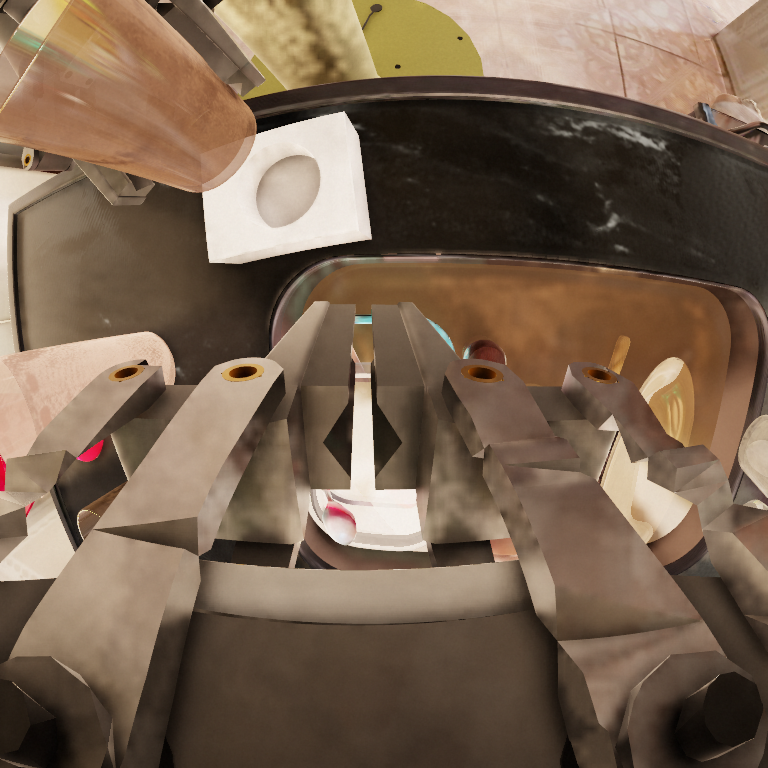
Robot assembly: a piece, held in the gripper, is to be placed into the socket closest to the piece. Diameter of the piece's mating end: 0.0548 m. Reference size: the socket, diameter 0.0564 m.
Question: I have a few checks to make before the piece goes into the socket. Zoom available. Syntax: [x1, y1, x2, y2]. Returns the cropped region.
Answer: [10, 0, 360, 350]
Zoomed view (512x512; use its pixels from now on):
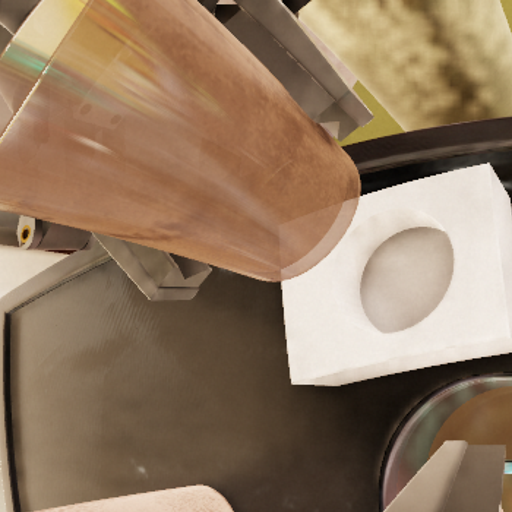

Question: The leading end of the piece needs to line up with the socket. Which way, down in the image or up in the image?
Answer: down

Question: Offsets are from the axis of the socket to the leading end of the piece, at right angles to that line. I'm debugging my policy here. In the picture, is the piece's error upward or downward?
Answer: Upward

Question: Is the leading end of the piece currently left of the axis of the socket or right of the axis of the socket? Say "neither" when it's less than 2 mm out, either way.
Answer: left

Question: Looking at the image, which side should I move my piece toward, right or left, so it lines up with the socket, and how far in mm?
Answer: Right, 9.7 mm

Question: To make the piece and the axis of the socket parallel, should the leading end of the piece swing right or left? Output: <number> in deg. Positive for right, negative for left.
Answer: -5

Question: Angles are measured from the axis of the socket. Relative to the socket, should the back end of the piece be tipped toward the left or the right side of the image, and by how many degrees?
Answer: Toward the right side, 5 degrees

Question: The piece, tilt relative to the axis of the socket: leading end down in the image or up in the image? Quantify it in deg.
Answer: down, 8 degrees

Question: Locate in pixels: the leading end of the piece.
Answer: [298, 214]

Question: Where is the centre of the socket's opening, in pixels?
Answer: [390, 269]

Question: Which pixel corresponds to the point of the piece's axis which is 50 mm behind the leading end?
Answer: [196, 152]

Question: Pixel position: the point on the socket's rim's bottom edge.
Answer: [389, 333]

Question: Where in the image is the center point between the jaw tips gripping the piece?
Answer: [264, 210]

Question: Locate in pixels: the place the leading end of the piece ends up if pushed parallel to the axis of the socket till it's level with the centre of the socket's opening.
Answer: [370, 252]
